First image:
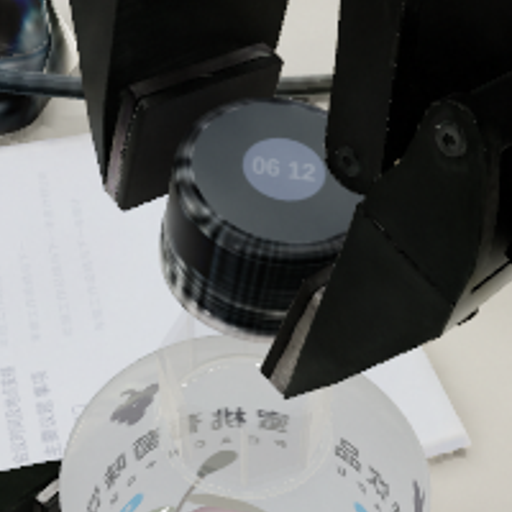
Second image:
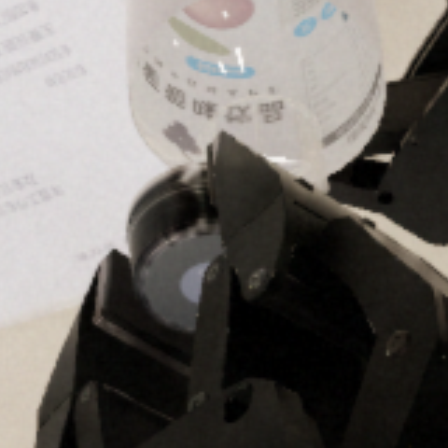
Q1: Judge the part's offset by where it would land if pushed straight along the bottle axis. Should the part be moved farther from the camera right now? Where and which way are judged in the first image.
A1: No

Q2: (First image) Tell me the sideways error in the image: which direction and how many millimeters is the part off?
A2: Right, 2.3 mm

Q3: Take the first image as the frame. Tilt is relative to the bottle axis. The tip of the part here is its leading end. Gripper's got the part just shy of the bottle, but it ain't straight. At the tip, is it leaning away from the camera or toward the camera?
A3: Away

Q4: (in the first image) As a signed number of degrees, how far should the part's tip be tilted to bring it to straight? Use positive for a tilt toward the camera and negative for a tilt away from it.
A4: +5°

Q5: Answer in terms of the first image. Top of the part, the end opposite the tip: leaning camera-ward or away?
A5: Camera-ward

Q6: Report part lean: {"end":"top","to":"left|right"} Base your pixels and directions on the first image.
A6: {"end":"top","to":"right"}

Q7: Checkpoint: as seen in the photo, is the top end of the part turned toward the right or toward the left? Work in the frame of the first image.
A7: right
